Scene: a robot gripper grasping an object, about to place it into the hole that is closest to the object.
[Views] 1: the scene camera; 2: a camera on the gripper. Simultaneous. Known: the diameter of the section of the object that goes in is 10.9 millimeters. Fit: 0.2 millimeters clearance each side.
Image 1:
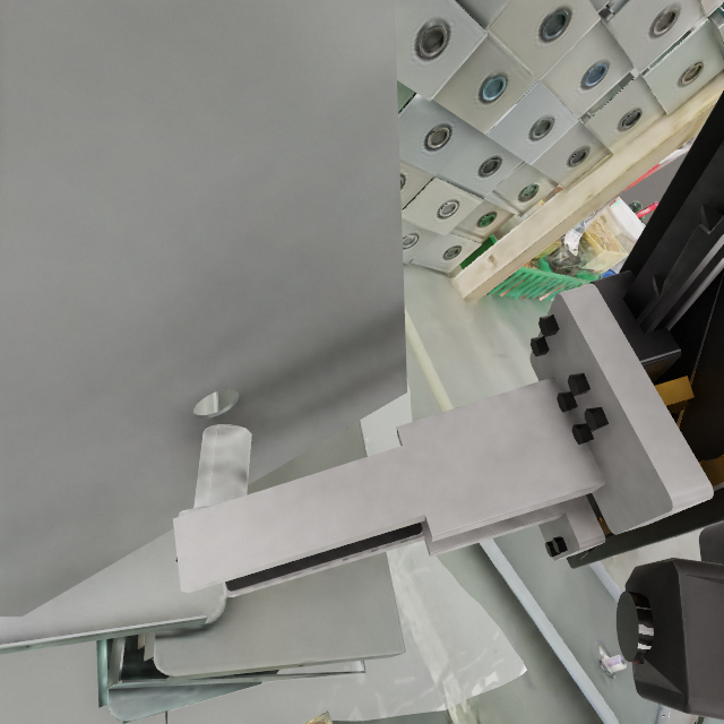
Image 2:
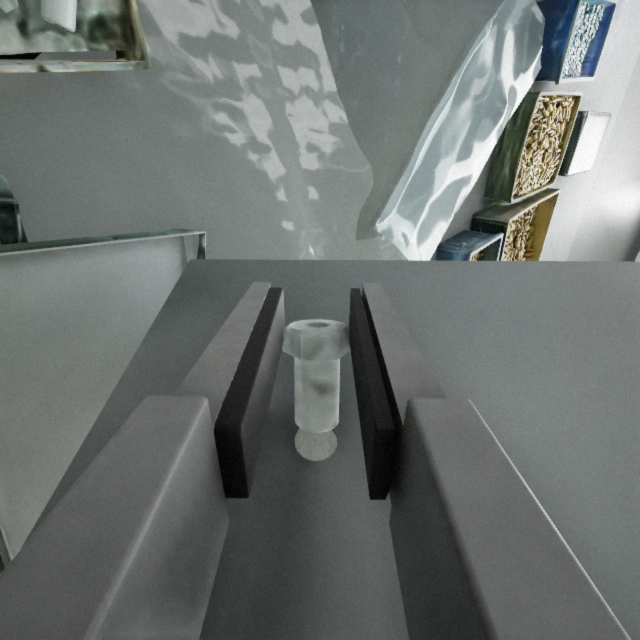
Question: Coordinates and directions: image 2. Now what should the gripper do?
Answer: Tilt the object's back end 29° closer to the camera, pivoting on its leading end. Then slide it straight in.
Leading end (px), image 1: [228, 431]
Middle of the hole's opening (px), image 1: [216, 403]
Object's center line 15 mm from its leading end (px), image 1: [221, 496]
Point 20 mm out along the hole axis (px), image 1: [250, 474]
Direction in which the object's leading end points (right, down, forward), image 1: [-0.01, -0.90, 0.44]
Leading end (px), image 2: [316, 422]
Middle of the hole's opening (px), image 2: [316, 440]
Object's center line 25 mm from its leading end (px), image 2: [317, 324]
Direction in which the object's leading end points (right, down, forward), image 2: [-0.01, 0.98, 0.20]
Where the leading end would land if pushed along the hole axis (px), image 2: [317, 439]
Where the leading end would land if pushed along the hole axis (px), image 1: [214, 404]
